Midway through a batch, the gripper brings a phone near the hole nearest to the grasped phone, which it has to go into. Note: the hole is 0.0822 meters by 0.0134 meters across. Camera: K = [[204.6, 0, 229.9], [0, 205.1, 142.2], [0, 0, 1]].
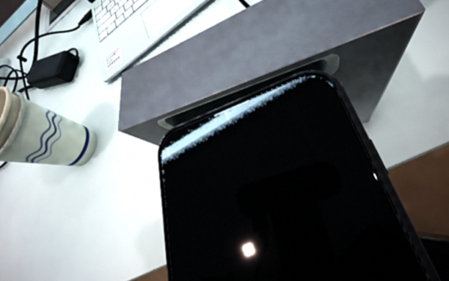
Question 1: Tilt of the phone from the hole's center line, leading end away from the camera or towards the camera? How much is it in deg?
0°
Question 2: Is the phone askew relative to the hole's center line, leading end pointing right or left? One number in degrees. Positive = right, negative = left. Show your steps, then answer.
Leading end at (233, 105)
50 mm back along its center line: (263, 227)
If it were straight, that would be at (253, 229)
The difference has a component of 10.5 px right
At about 2.9 px/mm, that's 10.5 / 2.9 = 3.6 mm
Its rear end leans asin(3.6 / 50) = 4° that way, so its leading end points left
Final answer: -4
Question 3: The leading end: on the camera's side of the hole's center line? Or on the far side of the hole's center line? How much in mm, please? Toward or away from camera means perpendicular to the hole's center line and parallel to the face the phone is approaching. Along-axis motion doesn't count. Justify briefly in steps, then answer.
Leading end at (233, 105), hole at (237, 99)
Gap along the axis ≈ 7.8 mm
Pushed straight in, it lands at (230, 90)
Its miss has a component of 10.6 px towards the camera
Scale that way ≈ 1.23 px/mm
Offset = 10.6 / 1.23 = 8.6 mm
Final answer: camera's side, 8.6 mm
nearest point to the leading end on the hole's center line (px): (240, 113)
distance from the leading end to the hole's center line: 9.0 mm
